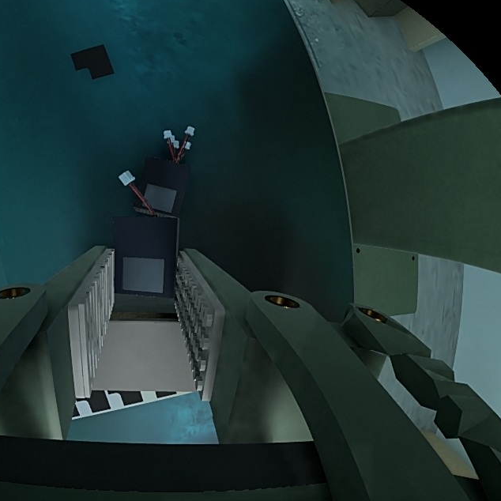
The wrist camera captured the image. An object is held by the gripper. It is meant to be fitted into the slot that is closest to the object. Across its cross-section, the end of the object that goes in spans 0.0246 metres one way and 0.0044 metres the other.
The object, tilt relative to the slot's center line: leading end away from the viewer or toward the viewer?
Away

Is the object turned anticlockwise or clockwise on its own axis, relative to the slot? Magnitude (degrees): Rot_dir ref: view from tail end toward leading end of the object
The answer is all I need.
16° clockwise

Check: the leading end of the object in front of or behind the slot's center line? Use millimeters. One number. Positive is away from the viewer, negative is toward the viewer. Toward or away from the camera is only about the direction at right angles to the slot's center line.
-8

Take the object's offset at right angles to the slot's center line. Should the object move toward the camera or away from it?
away

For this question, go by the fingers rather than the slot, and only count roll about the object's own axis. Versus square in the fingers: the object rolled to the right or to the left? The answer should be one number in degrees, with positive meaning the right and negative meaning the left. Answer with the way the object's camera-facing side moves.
-16

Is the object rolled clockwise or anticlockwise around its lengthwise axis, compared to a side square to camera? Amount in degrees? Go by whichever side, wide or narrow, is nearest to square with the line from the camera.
16° clockwise
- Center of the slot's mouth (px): (144, 315)
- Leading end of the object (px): (143, 294)
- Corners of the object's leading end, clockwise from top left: (112, 293), (116, 291), (175, 296), (173, 298)
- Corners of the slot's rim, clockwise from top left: (110, 312), (178, 313), (181, 319), (107, 317)
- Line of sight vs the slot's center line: 76°
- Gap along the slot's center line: 10 mm
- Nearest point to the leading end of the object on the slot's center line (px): (144, 291)
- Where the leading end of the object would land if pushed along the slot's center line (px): (143, 319)
